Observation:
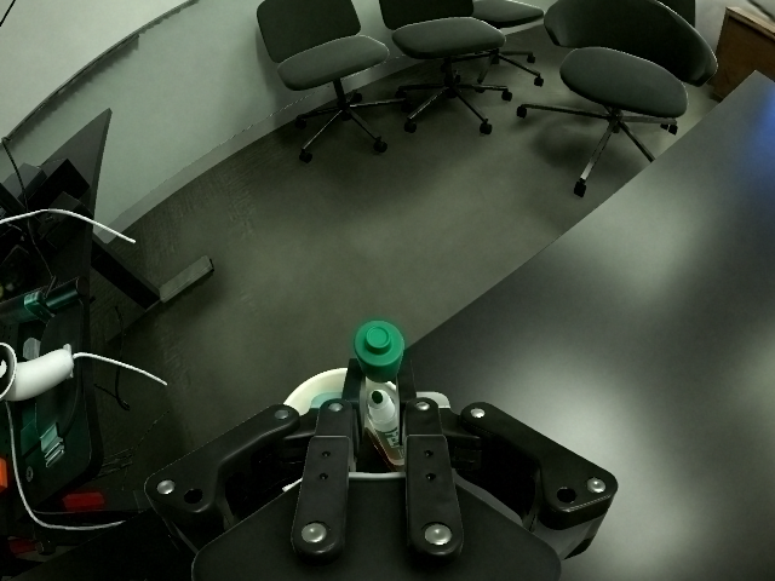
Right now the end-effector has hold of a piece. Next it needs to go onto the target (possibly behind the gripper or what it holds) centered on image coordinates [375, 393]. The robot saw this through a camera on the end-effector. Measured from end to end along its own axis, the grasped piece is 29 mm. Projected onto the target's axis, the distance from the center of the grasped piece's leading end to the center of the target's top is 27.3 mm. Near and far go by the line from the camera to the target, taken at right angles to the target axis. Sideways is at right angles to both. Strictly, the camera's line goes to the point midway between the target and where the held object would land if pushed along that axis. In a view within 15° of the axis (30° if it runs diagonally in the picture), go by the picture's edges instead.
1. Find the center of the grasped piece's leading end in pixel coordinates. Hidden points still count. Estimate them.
[379, 365]

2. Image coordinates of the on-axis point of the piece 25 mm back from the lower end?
[378, 338]

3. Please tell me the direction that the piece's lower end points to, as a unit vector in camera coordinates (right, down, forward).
[0.01, 0.56, 0.83]

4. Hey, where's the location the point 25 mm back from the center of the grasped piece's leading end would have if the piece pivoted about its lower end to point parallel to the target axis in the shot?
[366, 340]

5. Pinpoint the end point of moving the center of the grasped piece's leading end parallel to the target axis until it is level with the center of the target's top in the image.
[391, 385]

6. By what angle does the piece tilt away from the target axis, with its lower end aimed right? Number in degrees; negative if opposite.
-8.9

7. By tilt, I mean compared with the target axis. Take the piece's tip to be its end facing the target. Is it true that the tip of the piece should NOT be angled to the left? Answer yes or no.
yes
